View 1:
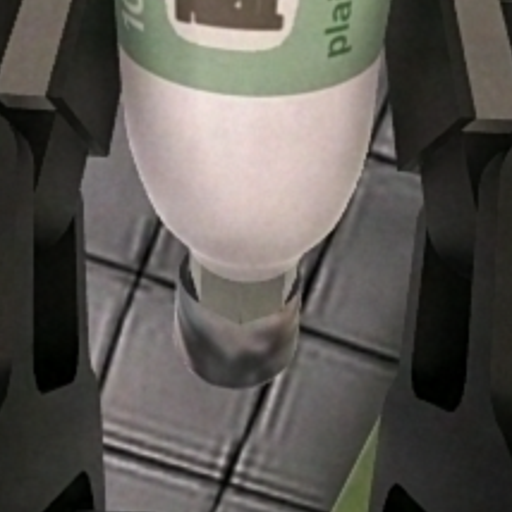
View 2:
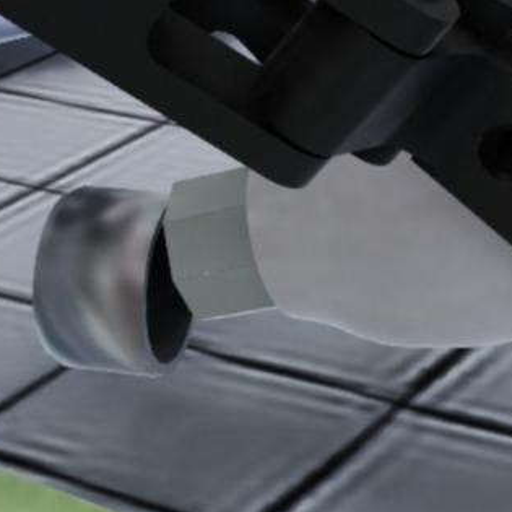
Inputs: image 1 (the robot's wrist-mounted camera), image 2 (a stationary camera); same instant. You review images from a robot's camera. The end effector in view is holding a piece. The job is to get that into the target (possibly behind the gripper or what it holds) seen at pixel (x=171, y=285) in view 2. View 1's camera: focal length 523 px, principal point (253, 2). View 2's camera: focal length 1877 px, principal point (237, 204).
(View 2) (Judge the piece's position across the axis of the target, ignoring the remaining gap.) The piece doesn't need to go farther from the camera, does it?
Yes, it does.

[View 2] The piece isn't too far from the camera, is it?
No, it isn't.

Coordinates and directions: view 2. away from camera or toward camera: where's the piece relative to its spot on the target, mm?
toward camera, 3 mm

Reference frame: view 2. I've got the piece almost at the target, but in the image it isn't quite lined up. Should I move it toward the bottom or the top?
bottom

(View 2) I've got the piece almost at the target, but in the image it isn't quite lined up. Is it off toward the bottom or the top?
top

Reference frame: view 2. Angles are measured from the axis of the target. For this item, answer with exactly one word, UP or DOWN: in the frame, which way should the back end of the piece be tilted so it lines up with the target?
DOWN

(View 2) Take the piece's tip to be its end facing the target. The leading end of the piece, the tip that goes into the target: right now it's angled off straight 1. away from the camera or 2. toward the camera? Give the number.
1

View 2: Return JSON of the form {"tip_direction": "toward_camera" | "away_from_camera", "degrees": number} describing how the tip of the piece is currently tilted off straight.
{"tip_direction": "away_from_camera", "degrees": 6.6}
